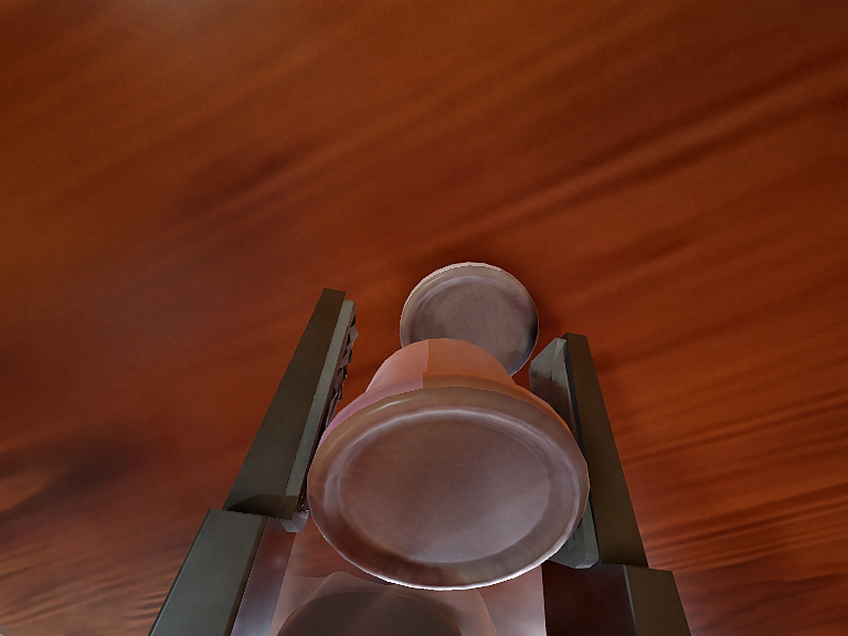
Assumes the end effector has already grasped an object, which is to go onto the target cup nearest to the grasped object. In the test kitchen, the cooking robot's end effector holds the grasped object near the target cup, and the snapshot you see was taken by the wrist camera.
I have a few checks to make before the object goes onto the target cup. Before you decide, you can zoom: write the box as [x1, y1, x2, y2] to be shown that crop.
[200, 120, 650, 570]
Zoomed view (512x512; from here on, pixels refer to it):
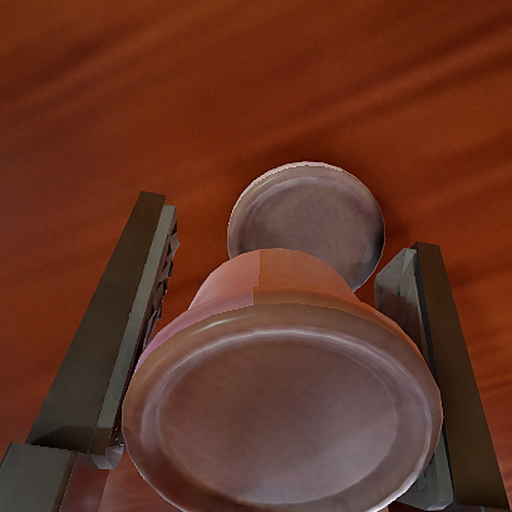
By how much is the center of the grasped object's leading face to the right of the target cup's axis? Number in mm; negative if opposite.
-9.0
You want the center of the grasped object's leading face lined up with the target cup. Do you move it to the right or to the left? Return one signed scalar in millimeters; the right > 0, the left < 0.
9.0
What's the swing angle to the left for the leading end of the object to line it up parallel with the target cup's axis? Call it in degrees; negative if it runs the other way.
-1
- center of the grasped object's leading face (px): [273, 317]
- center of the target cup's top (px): [305, 244]
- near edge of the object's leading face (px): [262, 245]
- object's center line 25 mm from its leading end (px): [281, 437]
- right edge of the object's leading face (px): [354, 307]
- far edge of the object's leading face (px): [283, 378]
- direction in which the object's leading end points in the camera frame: [0.01, -0.40, 0.92]
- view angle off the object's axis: 37°
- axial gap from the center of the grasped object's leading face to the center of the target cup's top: 30.2 mm
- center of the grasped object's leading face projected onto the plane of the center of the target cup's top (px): [271, 244]
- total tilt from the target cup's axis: 1°
